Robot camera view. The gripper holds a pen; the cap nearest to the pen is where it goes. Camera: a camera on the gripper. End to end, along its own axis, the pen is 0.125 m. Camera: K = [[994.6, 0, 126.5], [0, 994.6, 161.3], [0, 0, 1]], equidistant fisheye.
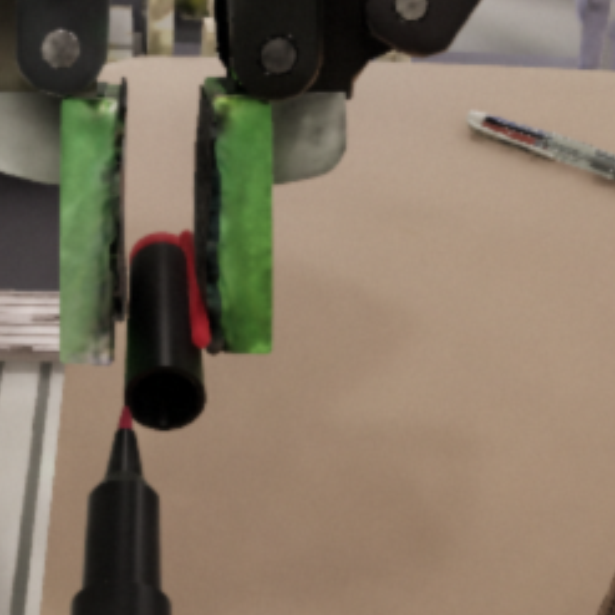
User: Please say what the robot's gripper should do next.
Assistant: Tilt the pen's tail end 7 deg nearer to the camera, pivoting on its leading end. Shift the pen 5.0 mm to the right. Then guide it straight in.
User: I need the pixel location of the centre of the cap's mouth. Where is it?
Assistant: [164, 399]
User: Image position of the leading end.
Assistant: [125, 406]
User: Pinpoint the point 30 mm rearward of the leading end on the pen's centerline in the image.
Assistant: [121, 600]
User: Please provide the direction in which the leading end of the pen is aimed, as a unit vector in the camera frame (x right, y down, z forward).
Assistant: [0.01, -0.52, 0.86]
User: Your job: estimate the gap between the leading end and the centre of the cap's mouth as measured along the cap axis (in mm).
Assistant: 2.2 mm
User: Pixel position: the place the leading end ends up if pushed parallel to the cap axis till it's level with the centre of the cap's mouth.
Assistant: [126, 396]
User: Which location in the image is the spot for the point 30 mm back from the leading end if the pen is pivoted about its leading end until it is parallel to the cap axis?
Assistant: [121, 579]
